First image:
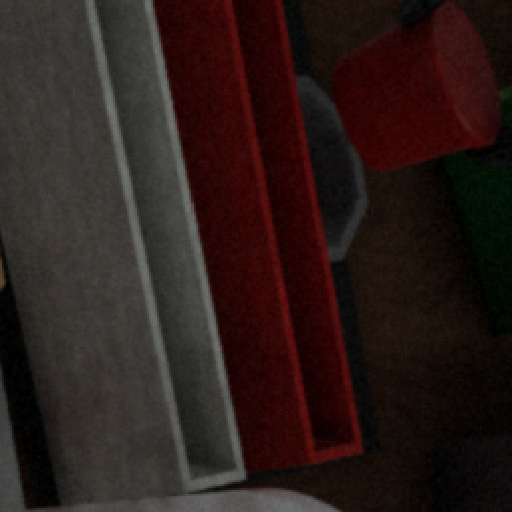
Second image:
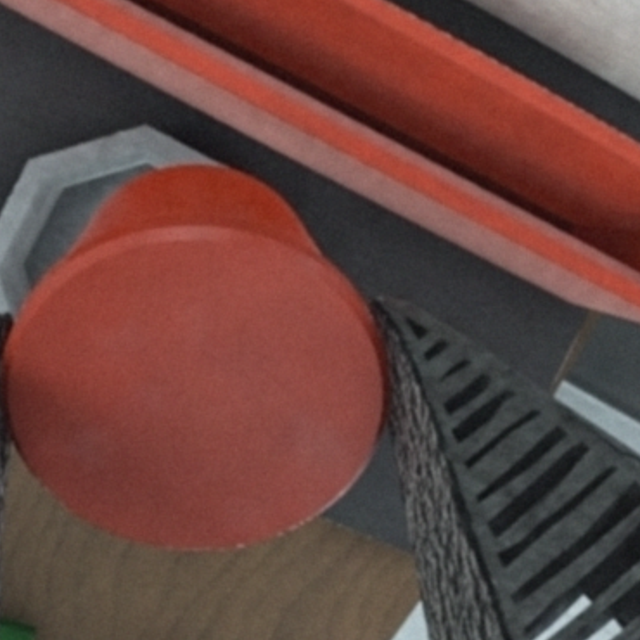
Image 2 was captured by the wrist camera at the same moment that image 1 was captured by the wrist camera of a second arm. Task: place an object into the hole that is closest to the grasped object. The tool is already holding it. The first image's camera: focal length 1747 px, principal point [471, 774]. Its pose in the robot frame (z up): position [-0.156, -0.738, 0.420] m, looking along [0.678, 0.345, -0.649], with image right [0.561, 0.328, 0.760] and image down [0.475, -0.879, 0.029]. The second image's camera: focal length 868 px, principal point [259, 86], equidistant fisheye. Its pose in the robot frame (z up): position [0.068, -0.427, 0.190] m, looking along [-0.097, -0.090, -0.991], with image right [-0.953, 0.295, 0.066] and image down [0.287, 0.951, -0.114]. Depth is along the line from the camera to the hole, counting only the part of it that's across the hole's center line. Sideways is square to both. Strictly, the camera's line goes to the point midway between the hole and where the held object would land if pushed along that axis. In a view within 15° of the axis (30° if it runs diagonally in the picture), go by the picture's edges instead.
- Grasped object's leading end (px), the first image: [363, 116]
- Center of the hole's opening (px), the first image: [302, 170]
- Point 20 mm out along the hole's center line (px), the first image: [349, 157]
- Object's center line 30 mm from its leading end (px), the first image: [455, 76]
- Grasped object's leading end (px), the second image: [195, 275]
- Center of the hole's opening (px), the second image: [130, 285]
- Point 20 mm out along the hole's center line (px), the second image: [119, 299]
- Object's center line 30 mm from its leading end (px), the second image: [195, 391]
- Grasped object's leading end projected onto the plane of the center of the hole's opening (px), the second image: [196, 253]
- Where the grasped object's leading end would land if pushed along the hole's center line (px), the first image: [271, 143]
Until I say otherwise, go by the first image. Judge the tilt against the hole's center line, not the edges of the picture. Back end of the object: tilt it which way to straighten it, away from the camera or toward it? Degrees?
Toward the camera, 17°
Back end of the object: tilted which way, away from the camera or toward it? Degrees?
Away from the camera, 17°
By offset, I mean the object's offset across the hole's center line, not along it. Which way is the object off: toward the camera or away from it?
Toward the camera, 9 mm.
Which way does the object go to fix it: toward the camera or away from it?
Away from the camera, 9 mm.
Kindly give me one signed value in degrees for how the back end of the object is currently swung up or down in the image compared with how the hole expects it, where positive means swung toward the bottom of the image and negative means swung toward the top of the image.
-6°
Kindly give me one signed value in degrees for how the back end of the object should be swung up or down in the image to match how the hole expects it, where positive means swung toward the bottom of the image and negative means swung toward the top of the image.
+6°
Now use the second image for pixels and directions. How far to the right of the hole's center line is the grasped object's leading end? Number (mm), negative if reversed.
12
